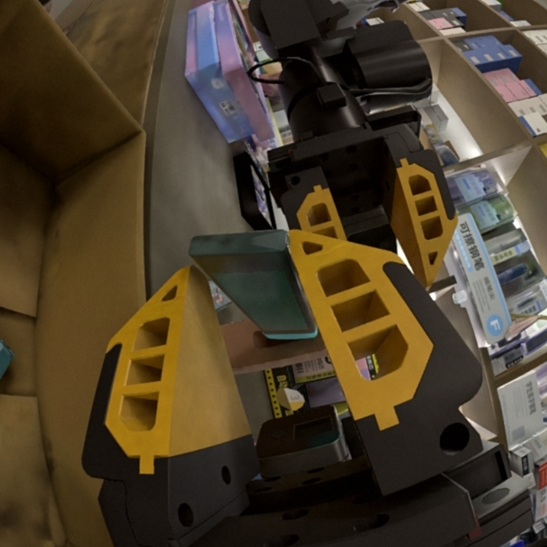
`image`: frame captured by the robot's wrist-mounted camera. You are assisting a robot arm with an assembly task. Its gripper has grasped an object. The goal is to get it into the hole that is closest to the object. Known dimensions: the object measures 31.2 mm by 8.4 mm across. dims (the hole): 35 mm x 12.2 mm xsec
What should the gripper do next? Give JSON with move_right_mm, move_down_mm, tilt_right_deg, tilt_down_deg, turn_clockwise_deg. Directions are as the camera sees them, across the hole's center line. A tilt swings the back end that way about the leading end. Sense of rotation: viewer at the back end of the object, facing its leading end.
{"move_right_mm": -9.2, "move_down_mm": 0.6, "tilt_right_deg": -6, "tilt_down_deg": 4, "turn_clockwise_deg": -11}

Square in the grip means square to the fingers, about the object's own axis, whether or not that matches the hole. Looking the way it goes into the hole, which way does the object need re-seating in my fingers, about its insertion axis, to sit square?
Counterclockwise

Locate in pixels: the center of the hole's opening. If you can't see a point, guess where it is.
(279, 335)

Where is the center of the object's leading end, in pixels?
(292, 333)

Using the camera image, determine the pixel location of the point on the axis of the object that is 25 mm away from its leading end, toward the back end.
(286, 323)

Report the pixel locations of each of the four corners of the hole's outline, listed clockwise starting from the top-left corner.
(252, 332), (303, 319), (307, 338), (254, 349)

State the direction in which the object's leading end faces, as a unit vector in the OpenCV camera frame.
[0.20, 0.59, 0.78]

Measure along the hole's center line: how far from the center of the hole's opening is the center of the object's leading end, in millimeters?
1.7 mm

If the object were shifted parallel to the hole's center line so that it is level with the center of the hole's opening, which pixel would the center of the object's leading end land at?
(293, 333)

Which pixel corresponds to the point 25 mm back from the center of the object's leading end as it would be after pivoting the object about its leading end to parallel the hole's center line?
(281, 326)
